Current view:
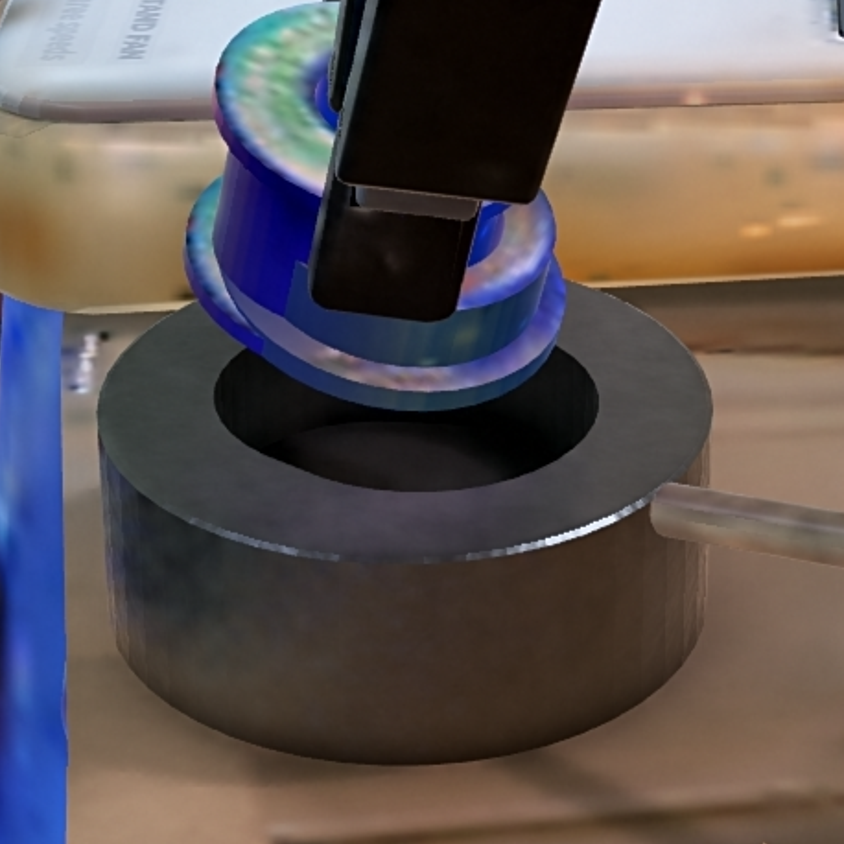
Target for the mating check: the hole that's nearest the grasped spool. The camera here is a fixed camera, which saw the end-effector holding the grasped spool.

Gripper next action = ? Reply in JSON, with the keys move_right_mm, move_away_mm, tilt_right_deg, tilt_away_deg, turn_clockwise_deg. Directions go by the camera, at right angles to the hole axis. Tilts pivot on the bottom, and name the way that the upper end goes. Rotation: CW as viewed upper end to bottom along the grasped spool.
{"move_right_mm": 5.1, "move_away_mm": -0.7, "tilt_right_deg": -12, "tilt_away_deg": 13, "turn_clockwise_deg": 0}
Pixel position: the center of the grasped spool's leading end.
(370, 285)
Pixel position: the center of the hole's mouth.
(405, 397)
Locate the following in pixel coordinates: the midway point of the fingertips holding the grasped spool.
(375, 188)
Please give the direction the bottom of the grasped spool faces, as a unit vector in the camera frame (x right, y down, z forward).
[-0.22, 0.72, 0.65]
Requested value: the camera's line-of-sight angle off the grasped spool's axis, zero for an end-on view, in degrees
50
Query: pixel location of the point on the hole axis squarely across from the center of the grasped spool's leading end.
(404, 287)
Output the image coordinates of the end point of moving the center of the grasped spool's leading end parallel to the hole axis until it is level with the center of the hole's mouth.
(372, 395)
